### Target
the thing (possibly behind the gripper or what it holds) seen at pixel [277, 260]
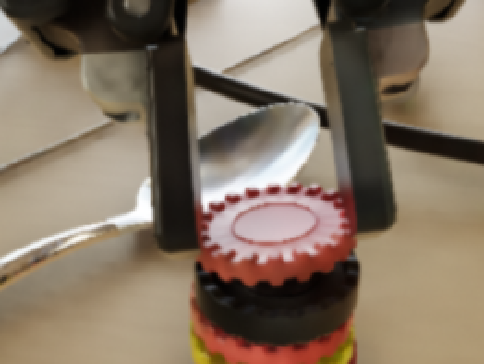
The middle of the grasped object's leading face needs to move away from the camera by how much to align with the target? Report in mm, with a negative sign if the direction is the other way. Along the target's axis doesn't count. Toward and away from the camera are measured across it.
-2.5
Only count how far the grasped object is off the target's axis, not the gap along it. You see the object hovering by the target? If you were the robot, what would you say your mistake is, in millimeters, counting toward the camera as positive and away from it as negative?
-2.5 mm
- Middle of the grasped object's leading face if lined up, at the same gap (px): (278, 249)
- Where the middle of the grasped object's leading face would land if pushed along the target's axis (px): (275, 252)
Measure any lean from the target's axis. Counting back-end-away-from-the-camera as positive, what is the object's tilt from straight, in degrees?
6 degrees
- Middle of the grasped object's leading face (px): (276, 241)
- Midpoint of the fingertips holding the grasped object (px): (277, 244)
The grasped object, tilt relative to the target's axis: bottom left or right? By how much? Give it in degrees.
Right, 7°
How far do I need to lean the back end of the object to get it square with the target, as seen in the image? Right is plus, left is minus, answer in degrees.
7°
